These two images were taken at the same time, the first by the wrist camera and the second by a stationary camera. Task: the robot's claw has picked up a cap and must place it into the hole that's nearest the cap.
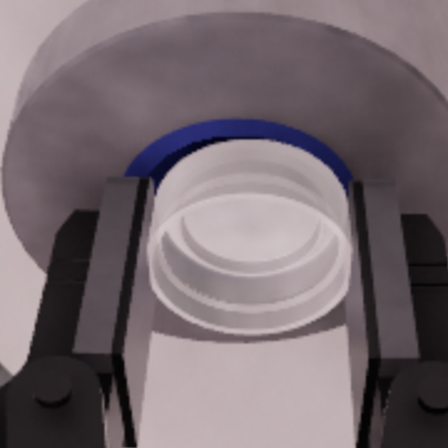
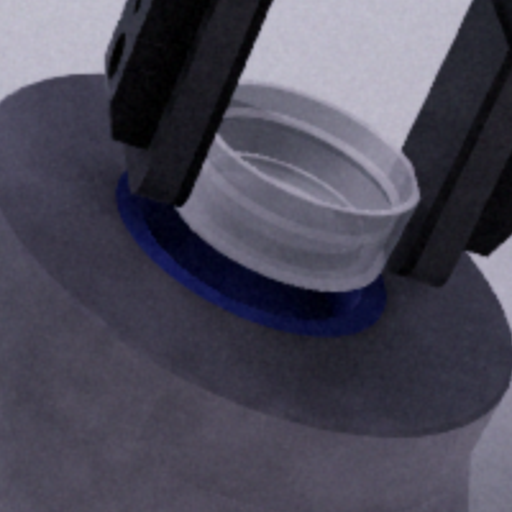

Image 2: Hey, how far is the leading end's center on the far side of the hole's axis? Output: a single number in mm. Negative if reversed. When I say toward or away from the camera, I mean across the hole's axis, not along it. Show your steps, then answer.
Image 2: leading end at [273, 226], hole at [252, 243]
Image 1: leading end at [251, 210], hole at [237, 207]
Let g be the gap along the axis, d the offset away from image 2's camera, and s the offset to the right in image 2
s ≈ 1.5 mm
In image 2 it looks 3.4 mm out along the axis: 0.88 g + 0.47 d = 3.4
In image 1 it looks 0.4 mm out along the axis: 0.73 g - 0.65 d + 0.2 s = 0.4
Solving: g = 2.5 mm, d = 2.6 mm
Final answer: +2.6

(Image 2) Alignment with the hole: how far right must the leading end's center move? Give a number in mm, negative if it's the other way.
-1.5

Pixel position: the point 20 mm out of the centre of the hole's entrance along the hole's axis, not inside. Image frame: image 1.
[237, 303]

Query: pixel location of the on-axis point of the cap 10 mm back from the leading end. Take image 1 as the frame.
[250, 255]

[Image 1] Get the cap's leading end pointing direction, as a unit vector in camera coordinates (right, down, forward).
[0.01, -0.65, 0.76]

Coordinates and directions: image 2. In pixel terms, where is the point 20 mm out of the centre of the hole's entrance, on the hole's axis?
[313, 124]

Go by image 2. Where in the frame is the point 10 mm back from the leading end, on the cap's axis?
[302, 165]

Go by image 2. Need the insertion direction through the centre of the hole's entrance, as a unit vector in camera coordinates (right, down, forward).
[-0.41, 0.79, 0.46]

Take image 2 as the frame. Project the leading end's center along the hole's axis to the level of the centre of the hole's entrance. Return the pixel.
[266, 240]

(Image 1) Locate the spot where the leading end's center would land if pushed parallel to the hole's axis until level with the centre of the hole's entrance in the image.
[250, 199]
